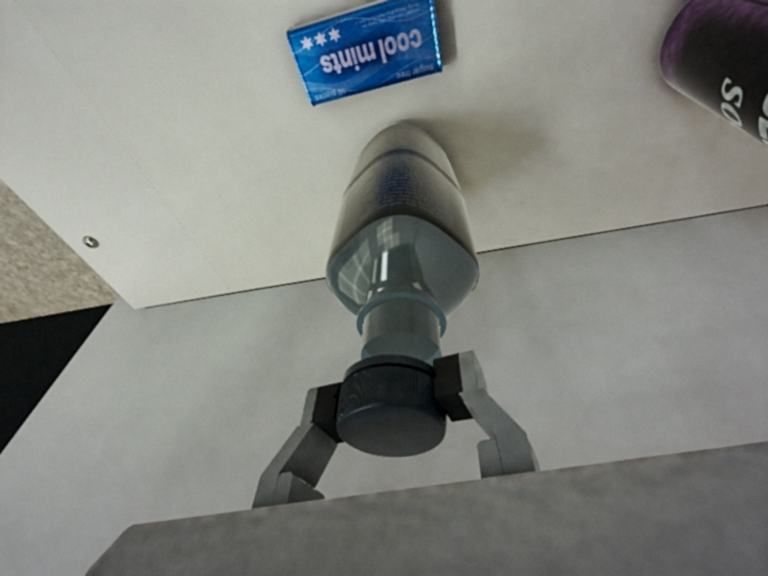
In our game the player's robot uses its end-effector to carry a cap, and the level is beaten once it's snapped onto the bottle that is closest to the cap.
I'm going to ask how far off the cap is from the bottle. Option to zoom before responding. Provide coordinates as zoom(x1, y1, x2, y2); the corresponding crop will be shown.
zoom(320, 280, 490, 450)
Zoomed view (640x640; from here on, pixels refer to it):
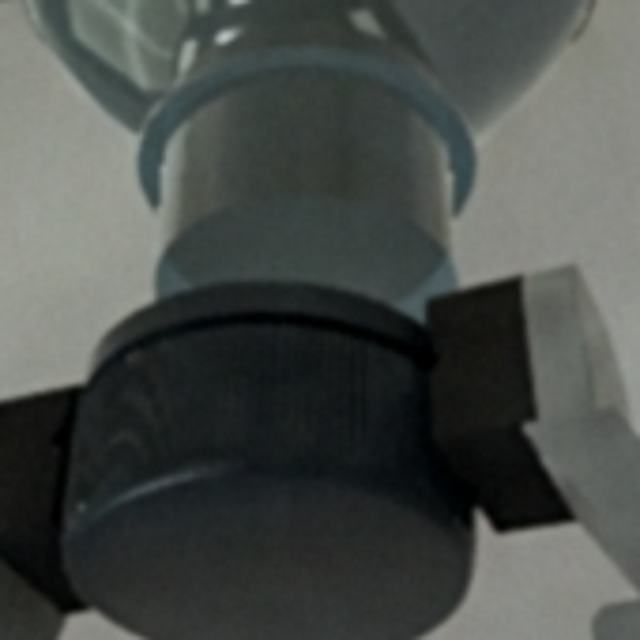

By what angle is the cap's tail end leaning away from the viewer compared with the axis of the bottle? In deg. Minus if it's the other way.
-2

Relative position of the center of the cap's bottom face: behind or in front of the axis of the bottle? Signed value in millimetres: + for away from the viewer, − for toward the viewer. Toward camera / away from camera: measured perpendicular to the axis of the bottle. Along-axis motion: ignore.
1.3

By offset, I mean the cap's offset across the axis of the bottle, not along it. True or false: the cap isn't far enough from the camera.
False
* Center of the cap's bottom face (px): [274, 401]
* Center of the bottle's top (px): [305, 292]
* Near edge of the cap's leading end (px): [274, 280]
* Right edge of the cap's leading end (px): [468, 407]
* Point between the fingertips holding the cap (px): [276, 359]
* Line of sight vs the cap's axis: 57 degrees
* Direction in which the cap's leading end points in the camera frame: [0.05, -0.67, 0.74]
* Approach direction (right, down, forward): [0.03, -0.70, 0.72]
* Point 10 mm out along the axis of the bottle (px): [305, 374]
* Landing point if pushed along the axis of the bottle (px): [276, 299]
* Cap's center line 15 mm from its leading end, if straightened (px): [271, 542]
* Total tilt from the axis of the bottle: 2 degrees
